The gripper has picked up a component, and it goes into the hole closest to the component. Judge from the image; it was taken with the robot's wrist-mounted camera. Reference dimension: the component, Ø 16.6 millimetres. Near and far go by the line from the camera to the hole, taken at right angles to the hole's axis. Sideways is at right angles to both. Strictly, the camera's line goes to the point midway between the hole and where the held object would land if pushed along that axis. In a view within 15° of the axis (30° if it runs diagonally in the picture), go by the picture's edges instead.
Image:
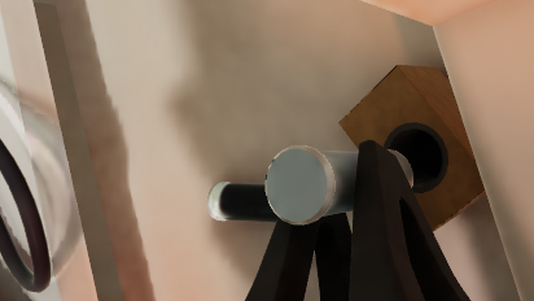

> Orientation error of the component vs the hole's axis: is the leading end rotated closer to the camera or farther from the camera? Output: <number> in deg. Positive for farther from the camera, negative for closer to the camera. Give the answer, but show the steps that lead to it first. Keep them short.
If it were straight, the component would be seen about 27° from end-on
It's seen about 23° from end-on
Its rear end leans 27 - 23 = 4° closer to the camera, so its leading end points farther from the camera
=> 4

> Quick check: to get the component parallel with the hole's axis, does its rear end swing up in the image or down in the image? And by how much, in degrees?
down, 6 degrees
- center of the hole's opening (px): (414, 157)
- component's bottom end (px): (387, 177)
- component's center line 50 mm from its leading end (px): (296, 184)
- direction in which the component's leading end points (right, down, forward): [0.45, 0.12, 0.88]
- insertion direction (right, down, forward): [0.49, -0.01, 0.87]
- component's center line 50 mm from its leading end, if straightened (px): (287, 214)
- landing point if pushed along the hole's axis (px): (416, 167)
